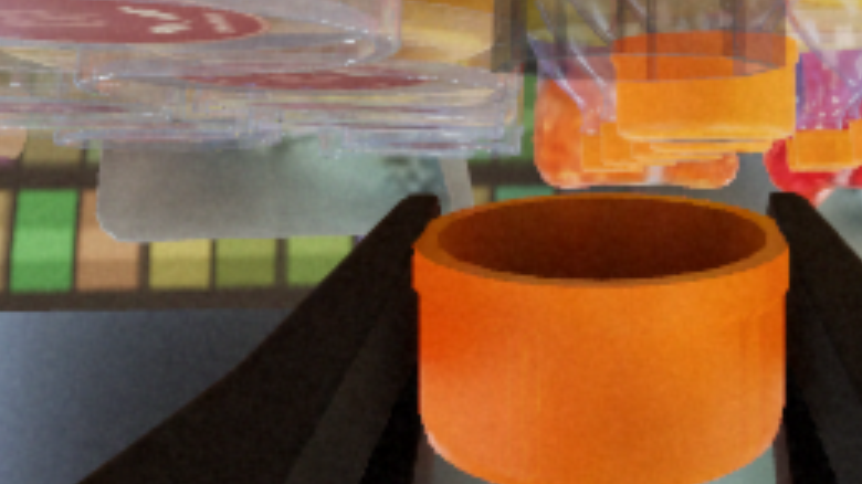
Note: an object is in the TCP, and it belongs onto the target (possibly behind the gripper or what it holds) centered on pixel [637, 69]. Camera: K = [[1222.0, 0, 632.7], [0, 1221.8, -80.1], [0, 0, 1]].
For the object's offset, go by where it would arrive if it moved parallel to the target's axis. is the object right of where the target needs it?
no
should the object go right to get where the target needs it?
yes
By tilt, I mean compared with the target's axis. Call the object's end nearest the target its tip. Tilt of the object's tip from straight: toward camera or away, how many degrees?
Toward, 12°
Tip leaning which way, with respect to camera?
Toward the camera.
